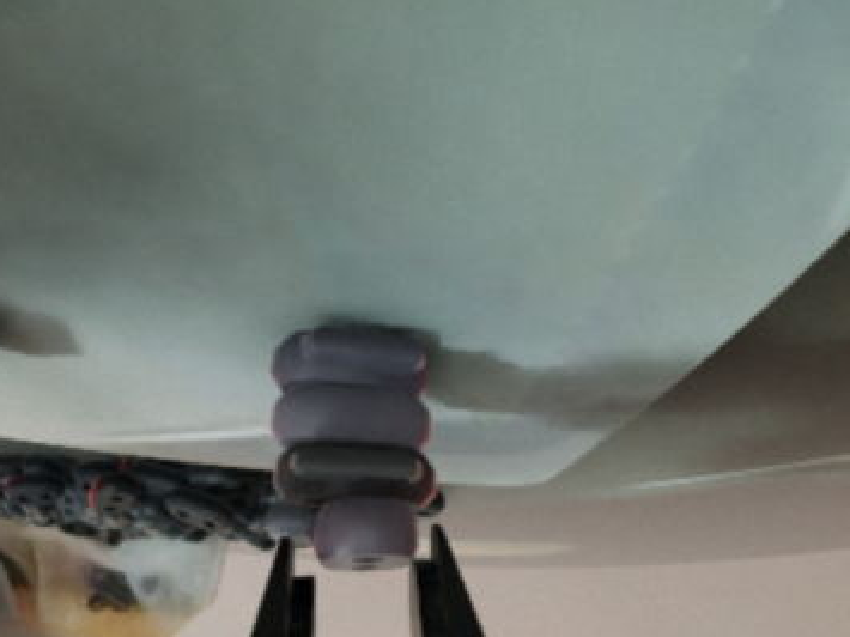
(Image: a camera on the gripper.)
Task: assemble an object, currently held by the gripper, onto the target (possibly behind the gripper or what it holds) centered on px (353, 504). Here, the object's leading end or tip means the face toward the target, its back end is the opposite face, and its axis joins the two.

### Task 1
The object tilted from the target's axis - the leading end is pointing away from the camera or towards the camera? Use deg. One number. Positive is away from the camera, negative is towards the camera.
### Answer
2

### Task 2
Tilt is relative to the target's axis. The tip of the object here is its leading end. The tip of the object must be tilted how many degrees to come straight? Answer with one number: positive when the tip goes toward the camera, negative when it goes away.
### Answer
+2°

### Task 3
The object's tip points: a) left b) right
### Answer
a

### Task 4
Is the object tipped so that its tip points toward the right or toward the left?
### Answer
Its tip points toward the left.

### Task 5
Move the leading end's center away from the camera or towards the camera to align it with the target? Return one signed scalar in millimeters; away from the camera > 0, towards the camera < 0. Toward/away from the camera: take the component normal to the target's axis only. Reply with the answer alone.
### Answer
0.1
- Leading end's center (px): [365, 511]
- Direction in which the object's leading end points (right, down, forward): [-0.01, -0.89, 0.46]

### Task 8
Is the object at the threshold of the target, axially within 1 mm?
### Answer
Yes
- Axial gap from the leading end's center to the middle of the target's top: 0.9 mm
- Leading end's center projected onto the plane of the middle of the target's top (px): [365, 505]
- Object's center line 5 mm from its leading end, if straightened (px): [362, 548]
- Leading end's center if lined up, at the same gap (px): [353, 511]
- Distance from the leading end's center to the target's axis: 1.6 mm
